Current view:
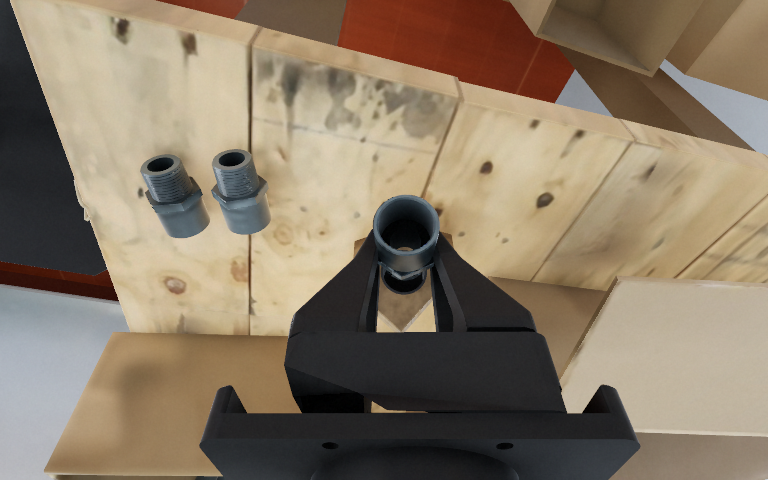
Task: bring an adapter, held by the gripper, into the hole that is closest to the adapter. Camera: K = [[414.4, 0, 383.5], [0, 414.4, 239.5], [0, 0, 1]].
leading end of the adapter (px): x=404, y=260
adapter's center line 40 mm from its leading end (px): x=406, y=226
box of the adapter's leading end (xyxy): [383, 239, 426, 280]
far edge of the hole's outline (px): x=405, y=252
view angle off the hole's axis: 17°
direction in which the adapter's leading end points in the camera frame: [0.03, 0.37, 0.93]
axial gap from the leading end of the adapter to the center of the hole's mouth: 29.2 mm
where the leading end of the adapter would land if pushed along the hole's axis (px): x=403, y=276
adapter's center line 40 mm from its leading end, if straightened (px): x=407, y=227
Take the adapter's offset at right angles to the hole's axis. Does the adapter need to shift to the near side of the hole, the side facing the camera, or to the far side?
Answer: far
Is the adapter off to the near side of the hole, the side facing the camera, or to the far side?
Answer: near
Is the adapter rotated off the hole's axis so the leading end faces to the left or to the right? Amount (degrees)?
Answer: right, 1°
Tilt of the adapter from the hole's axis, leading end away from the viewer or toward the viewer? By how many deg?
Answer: toward, 1°
